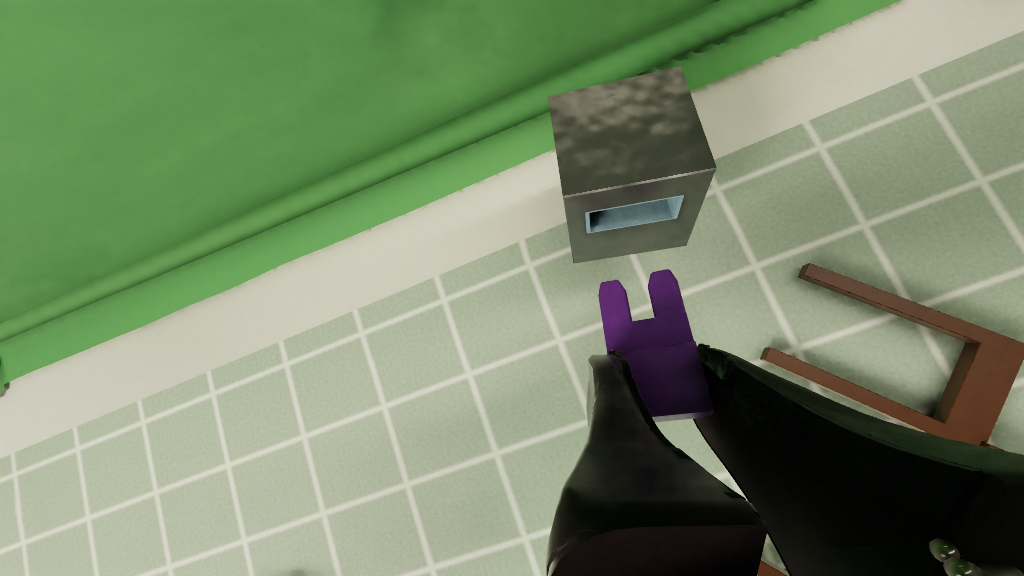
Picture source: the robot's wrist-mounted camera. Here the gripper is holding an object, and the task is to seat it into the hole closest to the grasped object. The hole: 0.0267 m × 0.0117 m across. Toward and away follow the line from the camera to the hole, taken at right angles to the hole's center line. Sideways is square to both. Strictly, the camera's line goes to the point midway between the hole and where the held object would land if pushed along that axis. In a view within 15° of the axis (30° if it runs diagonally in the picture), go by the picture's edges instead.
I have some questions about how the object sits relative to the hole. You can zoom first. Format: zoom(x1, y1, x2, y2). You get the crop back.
zoom(470, 140, 770, 440)
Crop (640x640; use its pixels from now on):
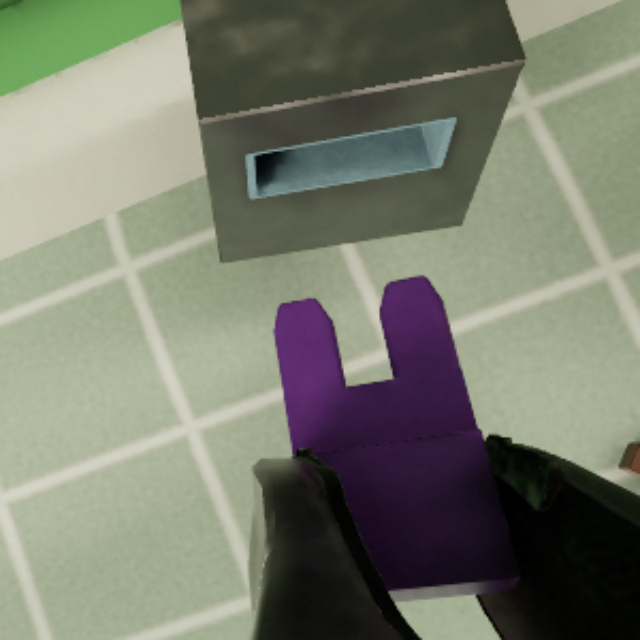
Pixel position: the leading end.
(350, 292)
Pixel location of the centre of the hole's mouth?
(346, 161)
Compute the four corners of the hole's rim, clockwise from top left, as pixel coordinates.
(254, 155), (447, 121), (434, 166), (256, 196)
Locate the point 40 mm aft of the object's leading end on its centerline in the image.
(404, 542)
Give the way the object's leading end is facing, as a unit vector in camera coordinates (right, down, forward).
[-0.04, -0.88, 0.46]
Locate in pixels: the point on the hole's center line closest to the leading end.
(364, 238)
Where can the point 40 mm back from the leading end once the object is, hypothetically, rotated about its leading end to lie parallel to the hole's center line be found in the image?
(405, 545)
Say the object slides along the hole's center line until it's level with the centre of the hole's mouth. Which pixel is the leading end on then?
(335, 222)
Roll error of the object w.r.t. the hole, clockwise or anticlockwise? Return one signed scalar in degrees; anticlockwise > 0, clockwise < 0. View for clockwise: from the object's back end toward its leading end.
8
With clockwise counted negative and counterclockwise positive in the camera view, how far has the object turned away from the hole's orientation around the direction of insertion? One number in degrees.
+8°
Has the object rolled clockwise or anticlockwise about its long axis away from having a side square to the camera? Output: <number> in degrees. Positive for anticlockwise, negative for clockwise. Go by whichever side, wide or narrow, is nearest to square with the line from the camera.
0
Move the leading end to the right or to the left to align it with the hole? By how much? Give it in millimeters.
Right, 4 mm
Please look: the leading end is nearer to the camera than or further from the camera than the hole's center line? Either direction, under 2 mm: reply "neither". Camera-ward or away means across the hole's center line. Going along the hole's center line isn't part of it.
Further
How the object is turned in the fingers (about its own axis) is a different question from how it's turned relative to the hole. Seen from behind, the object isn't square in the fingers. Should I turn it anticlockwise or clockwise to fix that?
clockwise
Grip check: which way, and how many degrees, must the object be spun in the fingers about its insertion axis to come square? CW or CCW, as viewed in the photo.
CW 21°
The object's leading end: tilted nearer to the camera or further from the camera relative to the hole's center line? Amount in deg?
Further, 4°
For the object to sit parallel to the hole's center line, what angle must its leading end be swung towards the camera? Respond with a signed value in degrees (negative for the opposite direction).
4
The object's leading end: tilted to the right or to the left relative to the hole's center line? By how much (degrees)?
0°
